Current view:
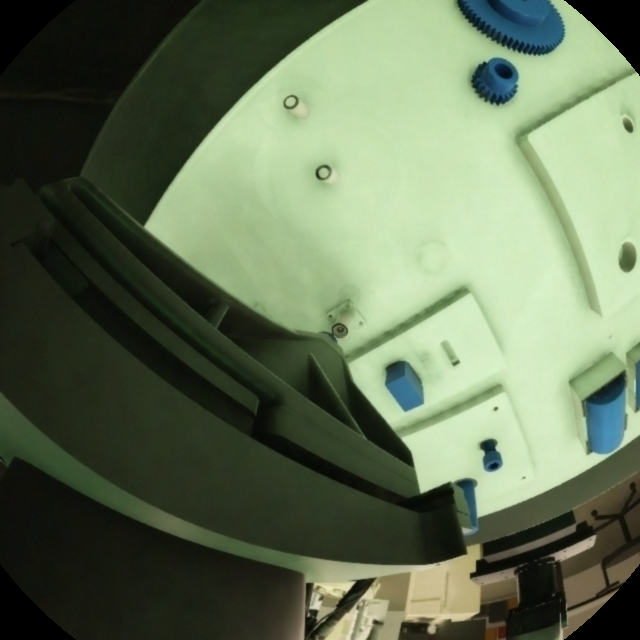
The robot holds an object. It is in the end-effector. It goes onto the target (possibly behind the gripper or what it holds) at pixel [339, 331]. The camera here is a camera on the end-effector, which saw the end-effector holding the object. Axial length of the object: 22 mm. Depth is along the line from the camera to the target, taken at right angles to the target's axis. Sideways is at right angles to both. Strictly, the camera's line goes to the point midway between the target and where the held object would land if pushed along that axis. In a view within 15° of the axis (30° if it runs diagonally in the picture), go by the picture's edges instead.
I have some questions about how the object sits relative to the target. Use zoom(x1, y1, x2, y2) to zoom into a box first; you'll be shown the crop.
zoom(280, 290, 380, 390)
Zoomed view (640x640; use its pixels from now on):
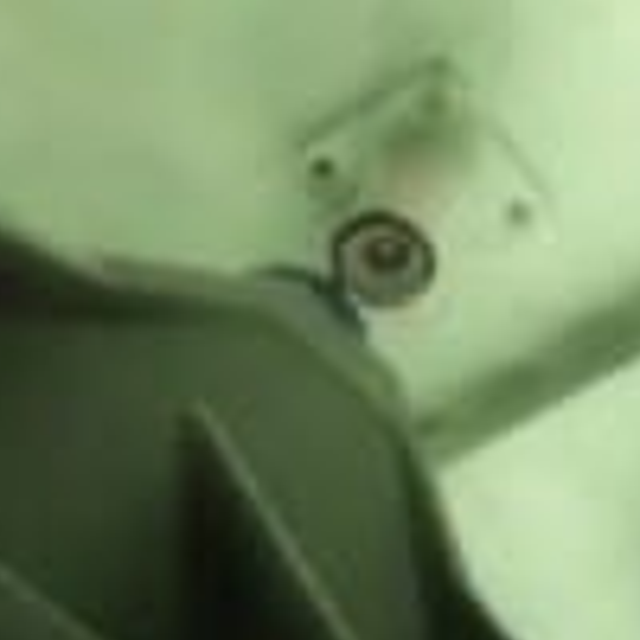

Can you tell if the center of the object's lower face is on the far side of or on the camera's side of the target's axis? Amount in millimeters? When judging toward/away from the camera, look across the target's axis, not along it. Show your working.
Leading end at (284, 347), target at (382, 263)
Gap along the axis ≈ 2.7 mm
Pushed straight on, it lands at (293, 332)
Its miss has a component of 103.7 px away from the camera
Scale that way ≈ 10.88 px/mm
Offset = 103.7 / 10.88 = 9.5 mm
Final answer: Far side, 9.5 mm

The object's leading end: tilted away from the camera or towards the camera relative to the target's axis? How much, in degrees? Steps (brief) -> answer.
If it were straight, the object would be seen about 32° from end-on
It's seen about 25° from end-on
Its back end leans 32 - 25 = 7° towards the camera, so its leading end points away from the camera
Final answer: Away, 7°

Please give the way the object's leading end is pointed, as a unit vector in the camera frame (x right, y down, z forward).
[0.24, -0.28, 0.93]
